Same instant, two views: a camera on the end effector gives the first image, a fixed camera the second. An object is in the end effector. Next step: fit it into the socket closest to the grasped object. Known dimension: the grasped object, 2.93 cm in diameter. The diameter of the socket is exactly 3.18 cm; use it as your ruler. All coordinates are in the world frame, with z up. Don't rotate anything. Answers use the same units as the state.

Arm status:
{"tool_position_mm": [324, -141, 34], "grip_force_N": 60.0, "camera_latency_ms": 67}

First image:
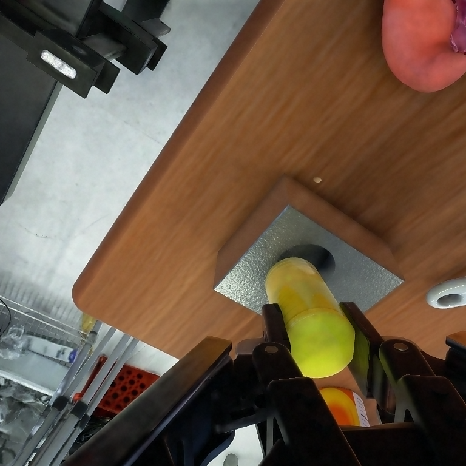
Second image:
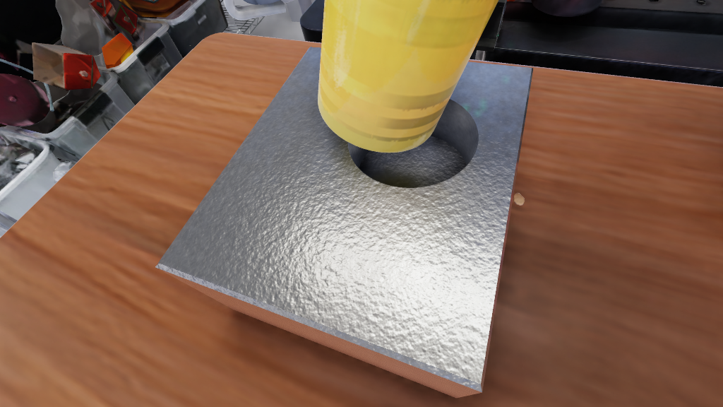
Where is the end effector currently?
[324, -141, 34]
